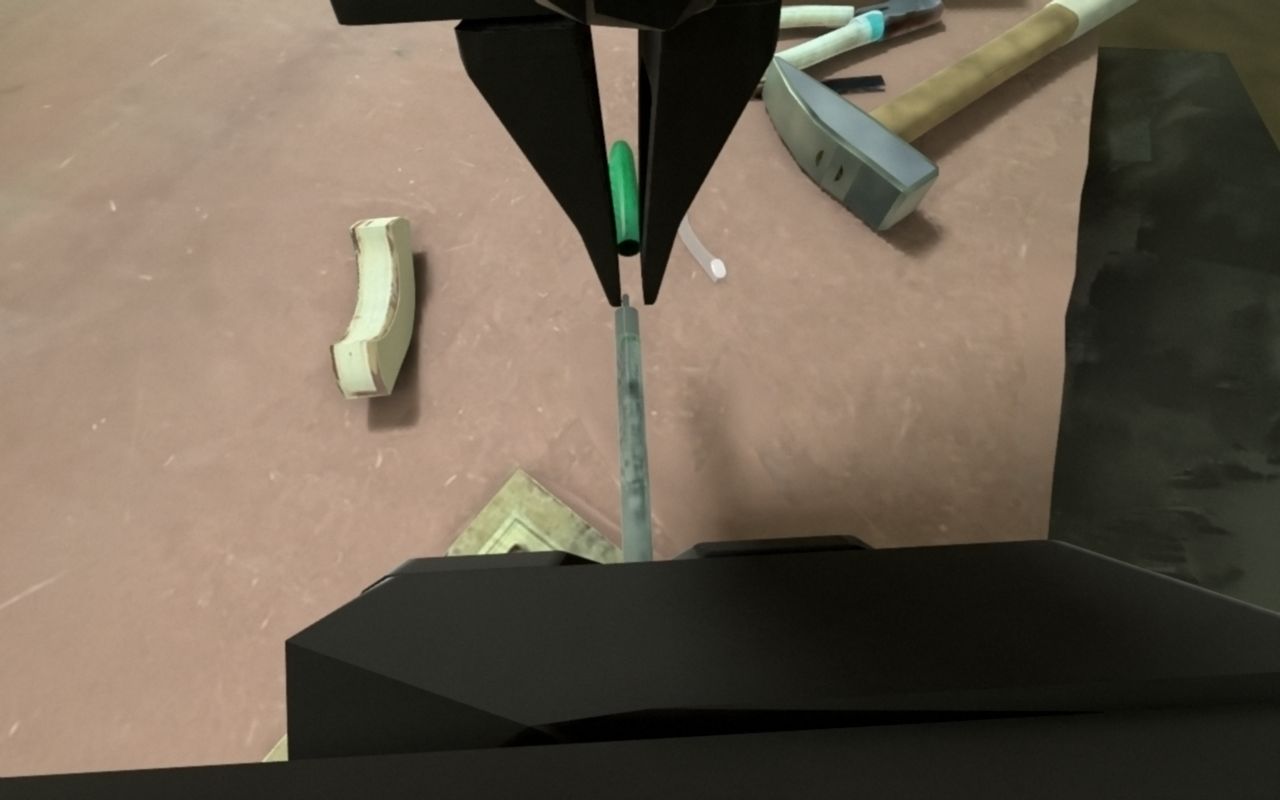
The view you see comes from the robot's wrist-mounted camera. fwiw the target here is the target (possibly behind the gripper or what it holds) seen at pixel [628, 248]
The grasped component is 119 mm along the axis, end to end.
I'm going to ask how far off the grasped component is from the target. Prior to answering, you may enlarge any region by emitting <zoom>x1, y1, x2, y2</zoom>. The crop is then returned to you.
<zoom>510, 170, 710, 370</zoom>
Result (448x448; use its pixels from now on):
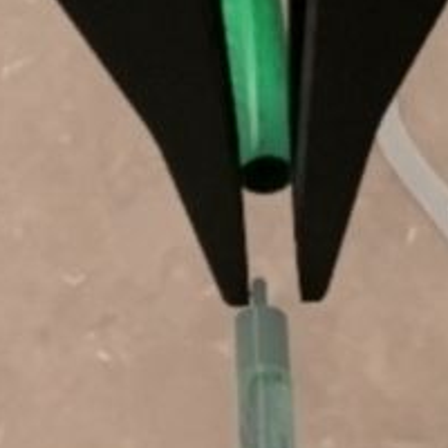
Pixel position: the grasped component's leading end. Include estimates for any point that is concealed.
(258, 278)
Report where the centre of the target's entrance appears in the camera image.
(265, 175)
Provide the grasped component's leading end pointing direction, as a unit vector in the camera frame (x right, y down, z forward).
[-0.05, -0.90, 0.43]
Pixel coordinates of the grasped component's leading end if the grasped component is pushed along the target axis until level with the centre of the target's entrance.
(251, 172)
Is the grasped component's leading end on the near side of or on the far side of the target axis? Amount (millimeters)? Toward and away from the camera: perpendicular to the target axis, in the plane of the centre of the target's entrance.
1 mm to the near side
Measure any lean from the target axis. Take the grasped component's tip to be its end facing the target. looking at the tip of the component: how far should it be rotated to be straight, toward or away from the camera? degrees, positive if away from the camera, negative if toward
-3°
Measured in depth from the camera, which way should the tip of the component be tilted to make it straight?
Toward the camera
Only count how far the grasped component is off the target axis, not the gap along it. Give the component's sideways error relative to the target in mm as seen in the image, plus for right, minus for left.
-2 mm
